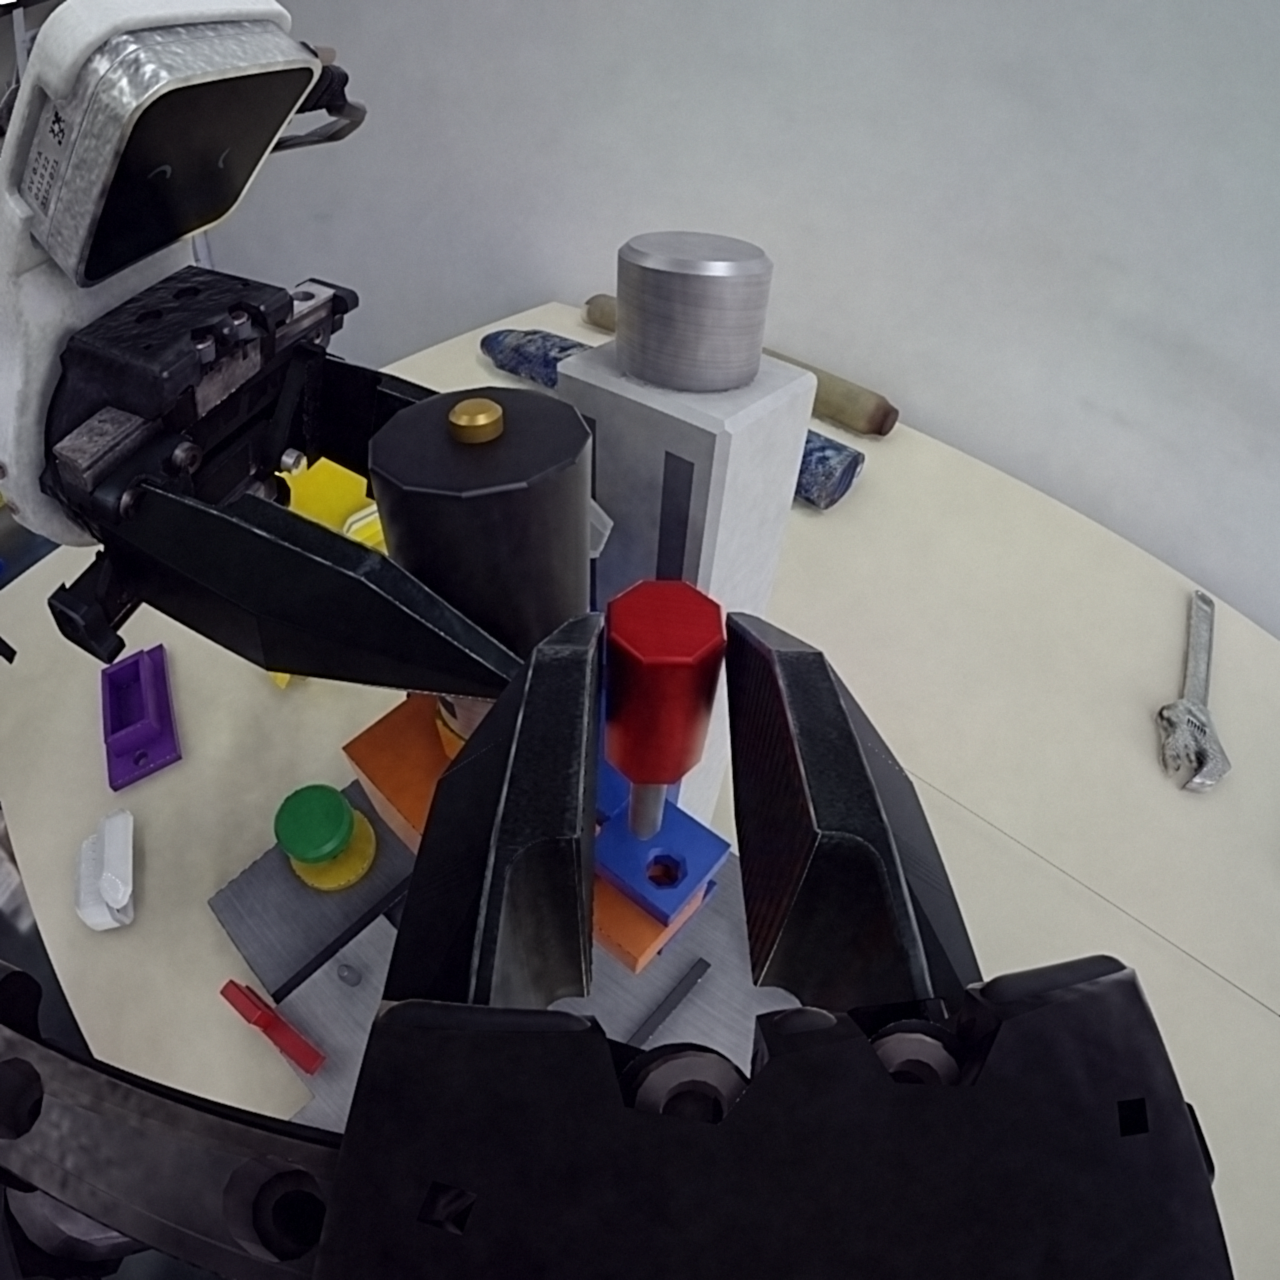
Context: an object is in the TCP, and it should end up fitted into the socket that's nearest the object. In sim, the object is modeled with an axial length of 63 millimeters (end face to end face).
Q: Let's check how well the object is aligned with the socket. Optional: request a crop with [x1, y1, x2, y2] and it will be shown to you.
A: [560, 720, 740, 900]
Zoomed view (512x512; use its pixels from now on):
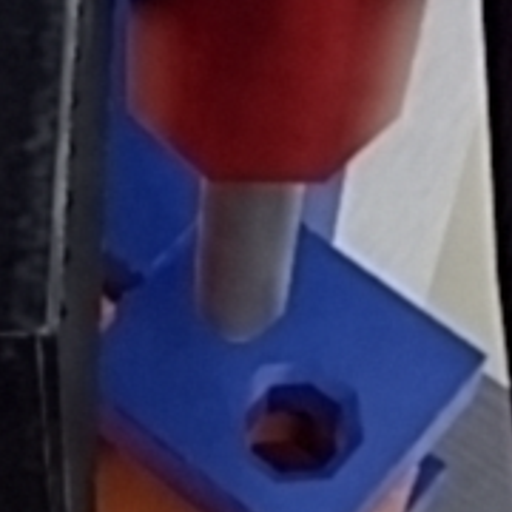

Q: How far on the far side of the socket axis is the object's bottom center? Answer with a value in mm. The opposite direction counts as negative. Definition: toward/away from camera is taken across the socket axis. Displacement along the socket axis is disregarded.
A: +2.5

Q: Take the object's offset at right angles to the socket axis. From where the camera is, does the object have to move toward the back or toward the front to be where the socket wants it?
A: front

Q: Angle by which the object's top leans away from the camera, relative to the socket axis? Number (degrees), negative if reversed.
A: -1
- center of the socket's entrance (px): (296, 421)
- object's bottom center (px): (236, 326)
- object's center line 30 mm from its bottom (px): (260, 104)
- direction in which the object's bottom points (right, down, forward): [-0.04, 0.67, 0.74]
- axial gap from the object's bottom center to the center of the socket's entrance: 9.9 mm
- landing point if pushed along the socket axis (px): (230, 382)
